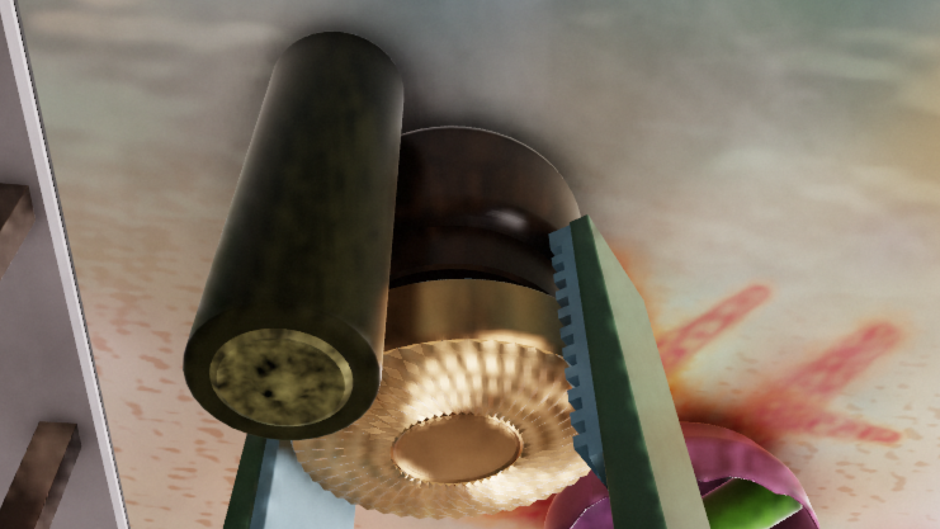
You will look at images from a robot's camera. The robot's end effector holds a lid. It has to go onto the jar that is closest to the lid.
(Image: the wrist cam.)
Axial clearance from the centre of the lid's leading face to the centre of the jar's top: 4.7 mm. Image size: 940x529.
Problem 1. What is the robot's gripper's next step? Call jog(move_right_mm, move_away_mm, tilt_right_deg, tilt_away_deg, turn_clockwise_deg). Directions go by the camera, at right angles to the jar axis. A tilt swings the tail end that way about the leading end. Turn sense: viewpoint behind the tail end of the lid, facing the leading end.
jog(-0.1, 0.2, -3, -8, 0)
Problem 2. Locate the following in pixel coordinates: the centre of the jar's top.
(452, 362)
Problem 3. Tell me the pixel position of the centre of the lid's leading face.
(453, 381)
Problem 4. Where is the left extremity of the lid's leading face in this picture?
(294, 388)
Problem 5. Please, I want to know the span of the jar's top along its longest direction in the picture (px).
261 px
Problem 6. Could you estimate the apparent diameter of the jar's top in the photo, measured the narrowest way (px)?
183 px
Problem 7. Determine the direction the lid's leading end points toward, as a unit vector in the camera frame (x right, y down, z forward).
[-0.08, -0.70, 0.71]
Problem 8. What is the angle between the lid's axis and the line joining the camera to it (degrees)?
55°
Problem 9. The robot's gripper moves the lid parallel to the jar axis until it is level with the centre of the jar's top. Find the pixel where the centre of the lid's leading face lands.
(453, 361)
